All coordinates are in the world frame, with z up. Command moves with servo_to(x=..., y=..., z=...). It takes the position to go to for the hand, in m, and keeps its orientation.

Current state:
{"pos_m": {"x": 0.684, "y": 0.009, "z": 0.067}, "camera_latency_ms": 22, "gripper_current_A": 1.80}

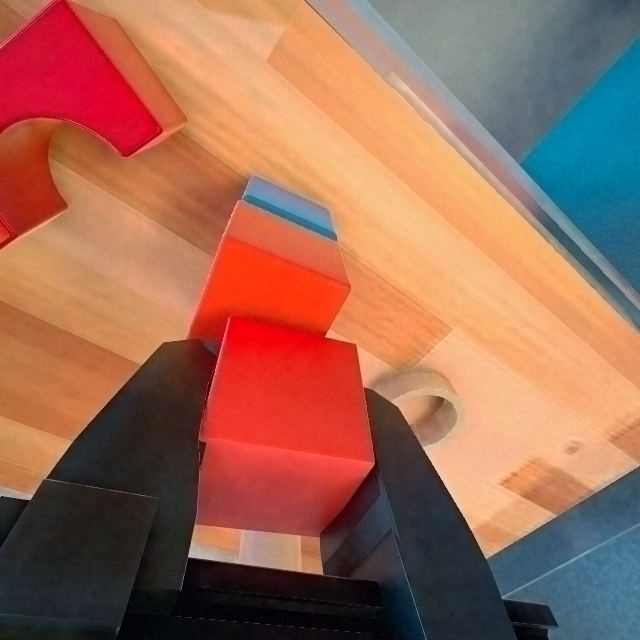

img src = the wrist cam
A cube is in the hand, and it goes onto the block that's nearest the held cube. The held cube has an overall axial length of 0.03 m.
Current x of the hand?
0.684 m
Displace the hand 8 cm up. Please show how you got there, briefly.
Now at {"x": 0.684, "y": 0.009, "z": 0.067}
Move by {"x": 0.000, "y": 0.000, "z": 0.080}
x: 0.684 + 0.000 = 0.684
y: 0.009 + 0.000 = 0.009
z: 0.067 + 0.080 = 0.147
Final answer: servo_to(x=0.684, y=0.009, z=0.147)
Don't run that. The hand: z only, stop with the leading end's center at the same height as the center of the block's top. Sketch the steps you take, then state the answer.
Now at {"x": 0.684, "y": 0.009, "z": 0.067}
Move by {"x": 0.000, "y": 0.000, "z": -0.002}
x: 0.684 + 0.000 = 0.684
y: 0.009 + 0.000 = 0.009
z: 0.067 - 0.002 = 0.065
Final answer: servo_to(x=0.684, y=0.009, z=0.065)
